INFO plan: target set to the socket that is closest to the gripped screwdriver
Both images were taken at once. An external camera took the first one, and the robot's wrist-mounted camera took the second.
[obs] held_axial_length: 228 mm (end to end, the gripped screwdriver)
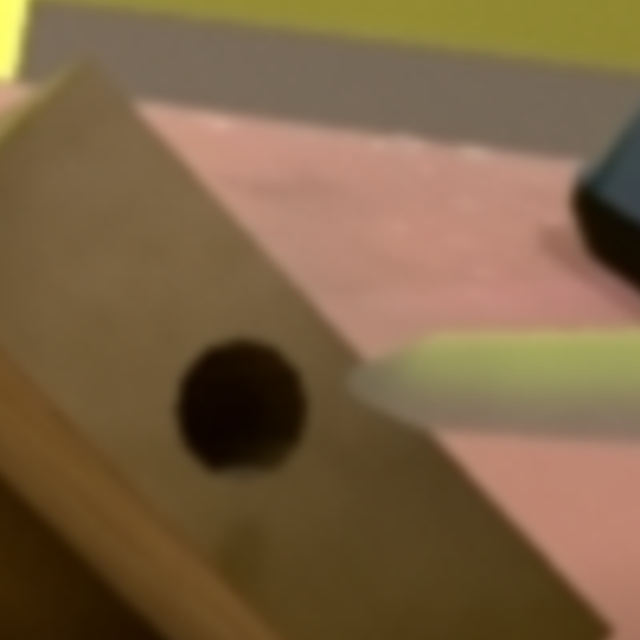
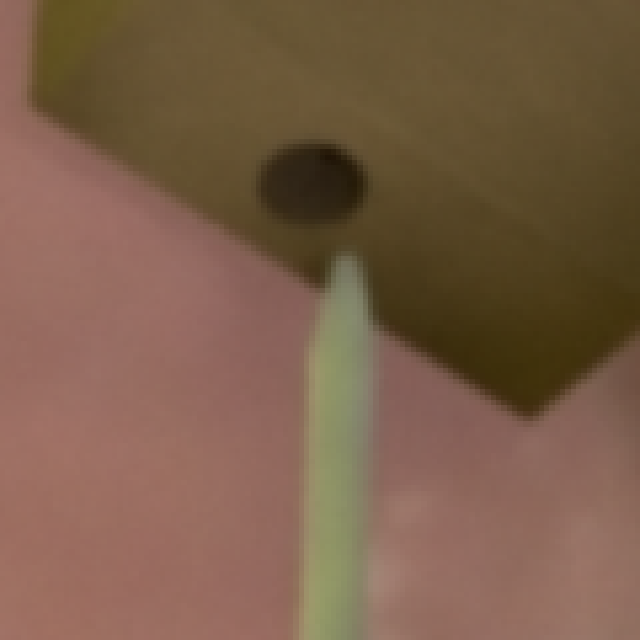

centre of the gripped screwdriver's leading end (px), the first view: (362, 381)
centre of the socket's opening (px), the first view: (242, 409)
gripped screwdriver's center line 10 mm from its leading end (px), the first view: (469, 384)
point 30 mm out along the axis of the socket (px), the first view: (571, 409)
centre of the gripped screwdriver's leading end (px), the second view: (346, 262)
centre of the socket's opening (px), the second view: (312, 185)
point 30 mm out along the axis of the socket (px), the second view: (297, 533)
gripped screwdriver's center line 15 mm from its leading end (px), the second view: (340, 442)
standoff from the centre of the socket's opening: 8.4 mm
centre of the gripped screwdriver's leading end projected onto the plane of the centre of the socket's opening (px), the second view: (349, 167)
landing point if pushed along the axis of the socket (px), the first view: (289, 383)
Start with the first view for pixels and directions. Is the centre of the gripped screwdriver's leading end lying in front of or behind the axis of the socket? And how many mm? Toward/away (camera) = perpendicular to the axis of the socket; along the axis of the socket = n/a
behind, 2.7 mm
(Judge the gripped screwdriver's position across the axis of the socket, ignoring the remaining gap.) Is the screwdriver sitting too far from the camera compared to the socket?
Yes
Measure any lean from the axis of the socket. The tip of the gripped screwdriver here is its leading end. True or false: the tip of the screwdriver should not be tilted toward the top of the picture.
True
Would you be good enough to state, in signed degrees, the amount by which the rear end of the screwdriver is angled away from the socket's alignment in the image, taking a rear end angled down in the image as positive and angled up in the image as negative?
+1.7°
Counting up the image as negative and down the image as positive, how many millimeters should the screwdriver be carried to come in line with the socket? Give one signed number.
+1.3 mm
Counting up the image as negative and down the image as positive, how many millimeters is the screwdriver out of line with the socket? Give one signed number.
-1.3 mm
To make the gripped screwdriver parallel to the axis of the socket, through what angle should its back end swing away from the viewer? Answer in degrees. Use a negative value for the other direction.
0.1
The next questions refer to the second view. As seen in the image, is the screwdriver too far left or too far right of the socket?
Too far right
